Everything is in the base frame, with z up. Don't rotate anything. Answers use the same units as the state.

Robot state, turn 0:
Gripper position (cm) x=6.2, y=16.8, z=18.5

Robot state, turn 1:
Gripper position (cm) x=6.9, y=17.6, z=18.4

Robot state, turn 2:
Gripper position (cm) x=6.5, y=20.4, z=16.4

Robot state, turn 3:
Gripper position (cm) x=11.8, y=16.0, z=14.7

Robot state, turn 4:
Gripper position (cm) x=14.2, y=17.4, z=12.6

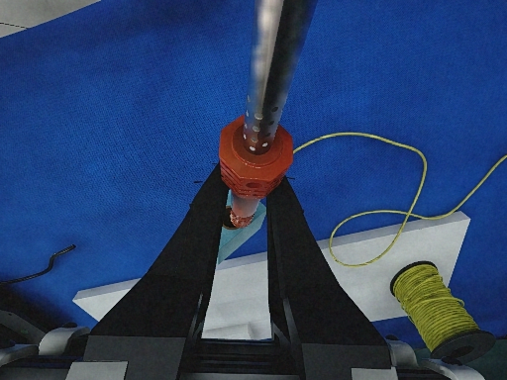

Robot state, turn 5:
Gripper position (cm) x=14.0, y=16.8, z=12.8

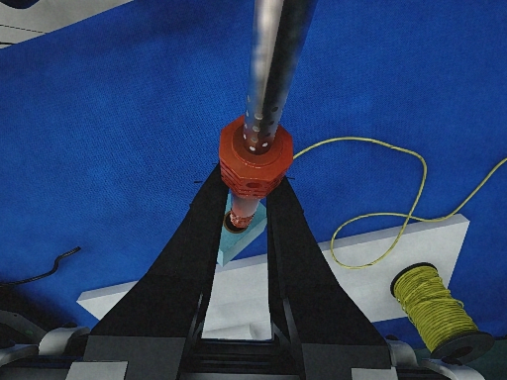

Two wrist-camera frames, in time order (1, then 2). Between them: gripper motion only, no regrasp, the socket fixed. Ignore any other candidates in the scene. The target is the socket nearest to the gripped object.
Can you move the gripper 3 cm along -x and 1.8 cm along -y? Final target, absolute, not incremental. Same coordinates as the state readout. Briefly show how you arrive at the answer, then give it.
Now at x=14.0, y=16.8, z=12.8
Move by x=-3.0, y=-1.8, z=0.0
x: 14.0 - 3.0 = 11.0
y: 16.8 - 1.8 = 15.0
z: 12.8 + 0.0 = 12.8
Final answer: x=11.0, y=15.0, z=12.8
